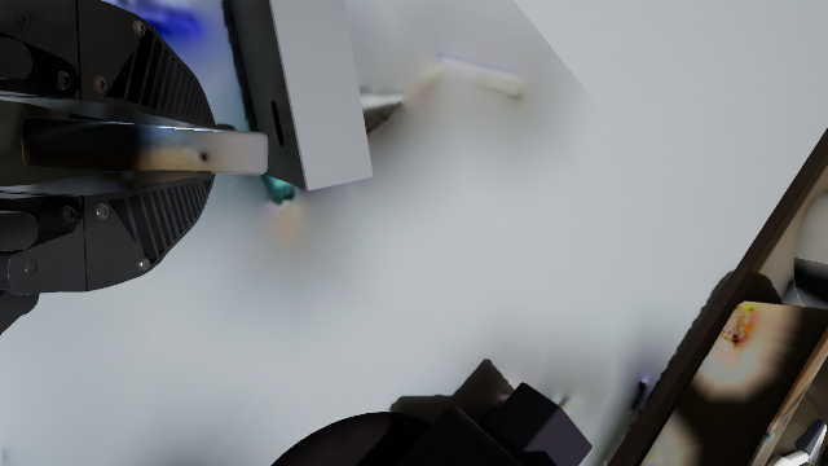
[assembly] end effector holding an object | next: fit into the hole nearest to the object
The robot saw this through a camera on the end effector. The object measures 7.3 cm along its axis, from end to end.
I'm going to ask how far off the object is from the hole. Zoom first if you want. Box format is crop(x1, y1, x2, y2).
crop(100, 30, 370, 300)
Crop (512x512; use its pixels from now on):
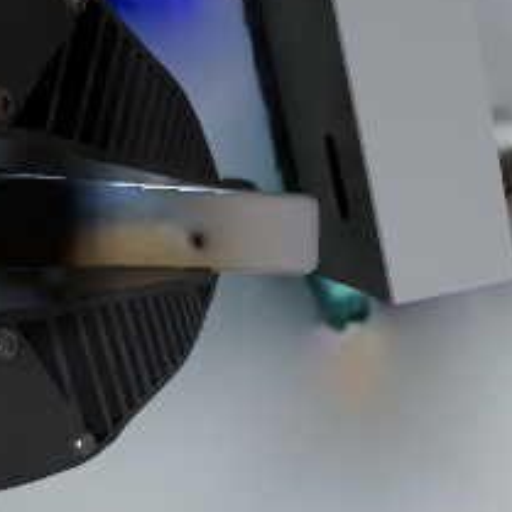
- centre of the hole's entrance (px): (336, 177)
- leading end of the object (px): (317, 235)
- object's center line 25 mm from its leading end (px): (178, 228)
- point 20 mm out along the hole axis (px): (233, 193)
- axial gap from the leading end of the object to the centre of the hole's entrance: 7 mm
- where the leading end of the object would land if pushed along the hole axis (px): (353, 229)
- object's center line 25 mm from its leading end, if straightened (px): (181, 259)
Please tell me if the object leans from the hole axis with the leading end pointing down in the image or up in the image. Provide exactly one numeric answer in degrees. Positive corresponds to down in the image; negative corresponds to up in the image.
12.7
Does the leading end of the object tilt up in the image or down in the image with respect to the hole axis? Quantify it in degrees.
12.7° down
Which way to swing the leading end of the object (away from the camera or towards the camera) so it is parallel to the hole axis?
towards
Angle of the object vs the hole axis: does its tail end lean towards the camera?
yes
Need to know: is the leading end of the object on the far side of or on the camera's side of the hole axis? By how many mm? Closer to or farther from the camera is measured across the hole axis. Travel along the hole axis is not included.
Hard to tell from this view: probably between 9 mm to the camera's side and 1 mm to the far side. I'd look again from closer, or from another side.
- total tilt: 13.9°
